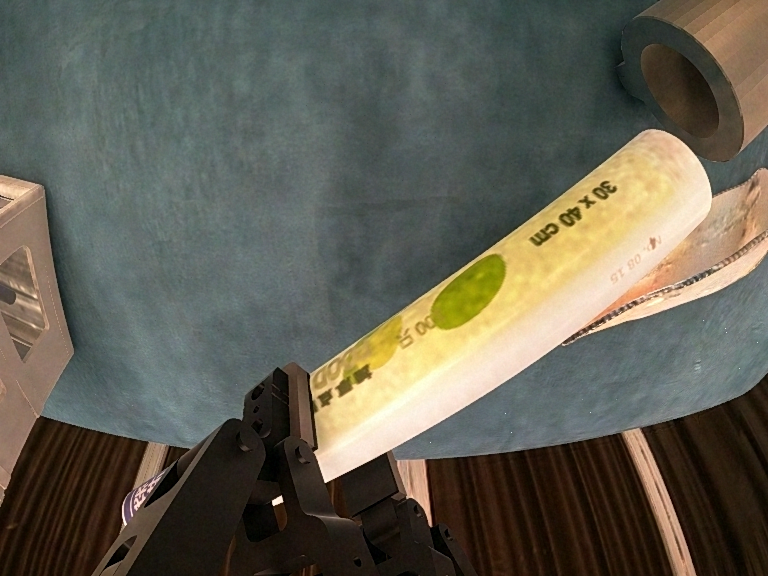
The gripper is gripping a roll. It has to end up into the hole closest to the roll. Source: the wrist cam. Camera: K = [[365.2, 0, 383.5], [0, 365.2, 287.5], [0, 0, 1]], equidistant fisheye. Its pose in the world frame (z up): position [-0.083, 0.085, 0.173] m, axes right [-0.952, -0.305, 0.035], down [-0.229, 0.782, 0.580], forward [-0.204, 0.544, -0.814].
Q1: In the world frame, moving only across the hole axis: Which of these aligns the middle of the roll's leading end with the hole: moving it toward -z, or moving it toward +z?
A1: -z
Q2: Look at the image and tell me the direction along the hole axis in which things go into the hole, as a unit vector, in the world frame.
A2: [-0.49, -0.87, 0.00]
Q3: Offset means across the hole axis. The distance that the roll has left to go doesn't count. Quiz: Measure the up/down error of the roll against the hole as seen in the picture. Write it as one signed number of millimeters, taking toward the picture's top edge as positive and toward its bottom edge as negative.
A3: -22.7 mm
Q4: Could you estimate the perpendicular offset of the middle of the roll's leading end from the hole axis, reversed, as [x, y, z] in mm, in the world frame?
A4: [12.8, -7.3, -18.2]
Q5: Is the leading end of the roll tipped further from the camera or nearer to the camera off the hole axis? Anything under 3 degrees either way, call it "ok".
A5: further
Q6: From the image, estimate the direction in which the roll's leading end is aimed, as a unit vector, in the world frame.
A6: [-0.58, -0.80, -0.15]
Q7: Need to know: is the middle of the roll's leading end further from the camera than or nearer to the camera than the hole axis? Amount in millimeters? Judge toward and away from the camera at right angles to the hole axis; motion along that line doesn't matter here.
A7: nearer, 5.6 mm
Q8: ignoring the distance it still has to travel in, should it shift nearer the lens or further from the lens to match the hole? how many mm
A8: further from the lens, 5.6 mm
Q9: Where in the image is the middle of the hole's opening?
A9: [678, 91]
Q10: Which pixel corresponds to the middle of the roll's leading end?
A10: [673, 174]
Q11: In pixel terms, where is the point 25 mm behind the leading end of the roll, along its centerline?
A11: [631, 210]
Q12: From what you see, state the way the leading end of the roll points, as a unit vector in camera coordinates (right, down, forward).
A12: [0.79, -0.58, -0.19]
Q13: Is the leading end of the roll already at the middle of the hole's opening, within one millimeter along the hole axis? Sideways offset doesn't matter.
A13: no
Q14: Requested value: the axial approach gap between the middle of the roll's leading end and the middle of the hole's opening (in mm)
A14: 29.5 mm
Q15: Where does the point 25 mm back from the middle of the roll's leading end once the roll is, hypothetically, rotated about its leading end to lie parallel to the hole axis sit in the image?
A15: [627, 212]
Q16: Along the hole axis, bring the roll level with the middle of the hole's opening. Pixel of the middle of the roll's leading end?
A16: [719, 134]
